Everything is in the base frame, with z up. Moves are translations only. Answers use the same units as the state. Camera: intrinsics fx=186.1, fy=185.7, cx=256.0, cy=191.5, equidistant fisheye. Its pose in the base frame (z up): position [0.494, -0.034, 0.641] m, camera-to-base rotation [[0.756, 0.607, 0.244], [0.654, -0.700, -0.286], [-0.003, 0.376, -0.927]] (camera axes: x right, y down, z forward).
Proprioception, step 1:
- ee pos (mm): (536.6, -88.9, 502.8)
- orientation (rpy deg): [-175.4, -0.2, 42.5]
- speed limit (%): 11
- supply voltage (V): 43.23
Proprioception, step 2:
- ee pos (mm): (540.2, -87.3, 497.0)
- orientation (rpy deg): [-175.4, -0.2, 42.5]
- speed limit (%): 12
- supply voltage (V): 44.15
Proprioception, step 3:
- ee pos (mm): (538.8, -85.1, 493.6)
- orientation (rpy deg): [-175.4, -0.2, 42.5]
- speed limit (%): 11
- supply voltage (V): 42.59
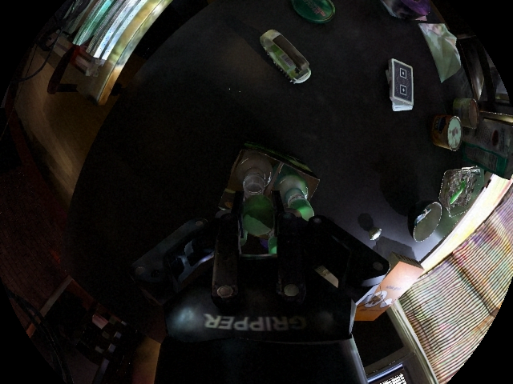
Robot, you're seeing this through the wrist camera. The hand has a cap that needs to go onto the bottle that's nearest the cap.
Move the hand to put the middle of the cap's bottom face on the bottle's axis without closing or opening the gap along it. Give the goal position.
(534.2, -86.4, 493.6)

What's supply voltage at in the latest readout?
42.59 V
